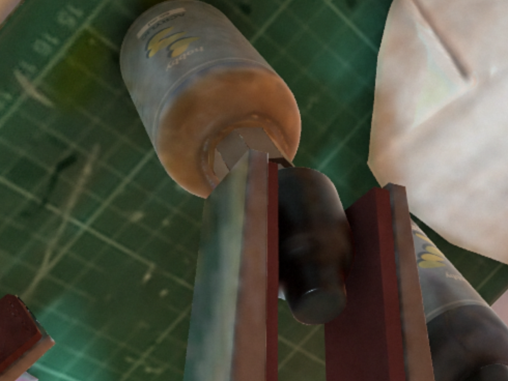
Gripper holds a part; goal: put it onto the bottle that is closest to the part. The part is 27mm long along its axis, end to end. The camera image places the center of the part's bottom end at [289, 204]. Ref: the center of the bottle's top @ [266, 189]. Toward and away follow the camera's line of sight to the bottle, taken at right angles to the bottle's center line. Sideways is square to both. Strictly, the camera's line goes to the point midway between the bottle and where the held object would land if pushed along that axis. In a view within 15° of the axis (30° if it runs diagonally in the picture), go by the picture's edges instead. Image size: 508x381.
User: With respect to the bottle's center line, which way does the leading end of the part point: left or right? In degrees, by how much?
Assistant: 11.5° right
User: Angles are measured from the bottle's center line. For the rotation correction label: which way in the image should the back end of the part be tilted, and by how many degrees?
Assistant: Right, 11.5°
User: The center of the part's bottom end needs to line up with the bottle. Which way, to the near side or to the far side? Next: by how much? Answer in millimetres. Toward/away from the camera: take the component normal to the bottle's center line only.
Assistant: 3 mm to the near side
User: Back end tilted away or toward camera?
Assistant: away
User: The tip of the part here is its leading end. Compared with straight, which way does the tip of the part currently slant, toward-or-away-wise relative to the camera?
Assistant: Toward the camera
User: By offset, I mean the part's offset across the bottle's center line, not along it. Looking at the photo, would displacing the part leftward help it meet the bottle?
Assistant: Yes
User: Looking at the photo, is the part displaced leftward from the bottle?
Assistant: No
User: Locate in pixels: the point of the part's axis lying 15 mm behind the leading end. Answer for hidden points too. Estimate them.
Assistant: [305, 257]
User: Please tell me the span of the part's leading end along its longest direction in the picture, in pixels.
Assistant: 99
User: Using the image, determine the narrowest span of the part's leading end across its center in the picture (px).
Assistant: 73
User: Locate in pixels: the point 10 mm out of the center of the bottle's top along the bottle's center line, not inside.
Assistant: [283, 215]
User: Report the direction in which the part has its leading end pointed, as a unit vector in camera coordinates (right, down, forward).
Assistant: [-0.20, -0.58, 0.79]
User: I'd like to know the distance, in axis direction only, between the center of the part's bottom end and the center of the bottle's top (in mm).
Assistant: 5
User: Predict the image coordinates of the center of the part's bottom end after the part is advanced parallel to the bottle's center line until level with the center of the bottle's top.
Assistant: [280, 192]
